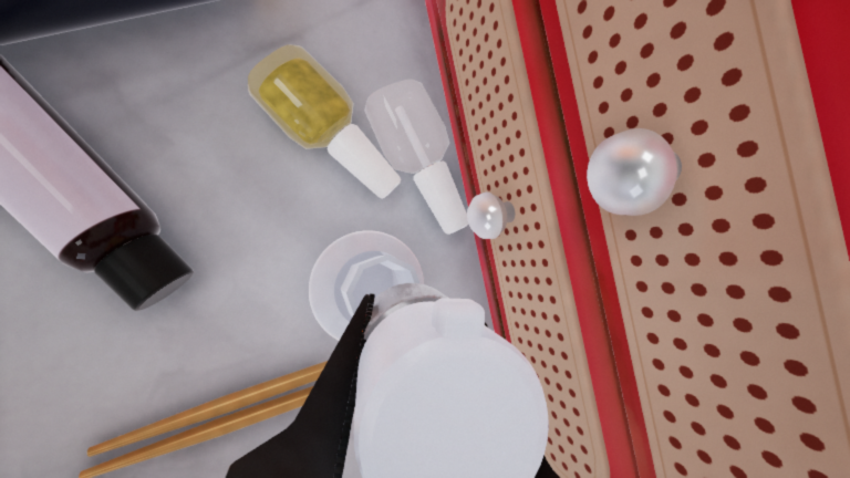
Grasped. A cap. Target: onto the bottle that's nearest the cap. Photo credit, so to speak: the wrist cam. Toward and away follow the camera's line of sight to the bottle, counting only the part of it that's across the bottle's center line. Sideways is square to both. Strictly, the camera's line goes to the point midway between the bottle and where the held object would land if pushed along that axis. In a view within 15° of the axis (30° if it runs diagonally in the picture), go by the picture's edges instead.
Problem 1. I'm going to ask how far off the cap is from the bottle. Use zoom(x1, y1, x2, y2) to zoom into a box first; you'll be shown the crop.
zoom(300, 150, 610, 460)
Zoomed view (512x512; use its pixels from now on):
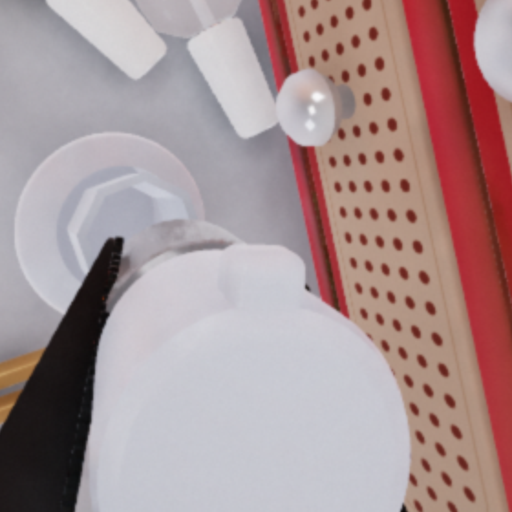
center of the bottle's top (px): [142, 236]
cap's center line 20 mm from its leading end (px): [203, 347]
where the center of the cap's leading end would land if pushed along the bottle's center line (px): [172, 295]
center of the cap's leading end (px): [181, 301]
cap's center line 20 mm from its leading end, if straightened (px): [229, 333]
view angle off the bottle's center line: 13 deg
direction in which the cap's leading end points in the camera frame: [-0.17, 0.01, 0.99]

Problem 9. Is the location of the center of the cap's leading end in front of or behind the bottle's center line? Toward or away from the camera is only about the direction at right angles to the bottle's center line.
behind

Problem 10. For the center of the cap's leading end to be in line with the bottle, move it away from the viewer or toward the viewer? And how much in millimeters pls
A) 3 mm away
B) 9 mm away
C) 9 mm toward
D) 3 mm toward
C

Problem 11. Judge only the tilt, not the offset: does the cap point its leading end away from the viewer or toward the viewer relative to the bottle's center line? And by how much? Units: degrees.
6 deg away

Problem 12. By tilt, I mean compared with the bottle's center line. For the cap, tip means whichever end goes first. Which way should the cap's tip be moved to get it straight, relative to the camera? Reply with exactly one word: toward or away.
toward

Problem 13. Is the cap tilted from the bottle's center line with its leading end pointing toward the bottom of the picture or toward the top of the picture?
up

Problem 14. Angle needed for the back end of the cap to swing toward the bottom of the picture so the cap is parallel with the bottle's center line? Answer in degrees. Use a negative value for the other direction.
-8
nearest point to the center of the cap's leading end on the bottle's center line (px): [150, 239]

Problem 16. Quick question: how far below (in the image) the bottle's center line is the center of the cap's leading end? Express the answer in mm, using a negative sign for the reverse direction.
6

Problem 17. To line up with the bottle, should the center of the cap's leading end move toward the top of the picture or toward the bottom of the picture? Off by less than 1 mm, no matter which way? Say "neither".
up
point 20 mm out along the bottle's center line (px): [176, 248]
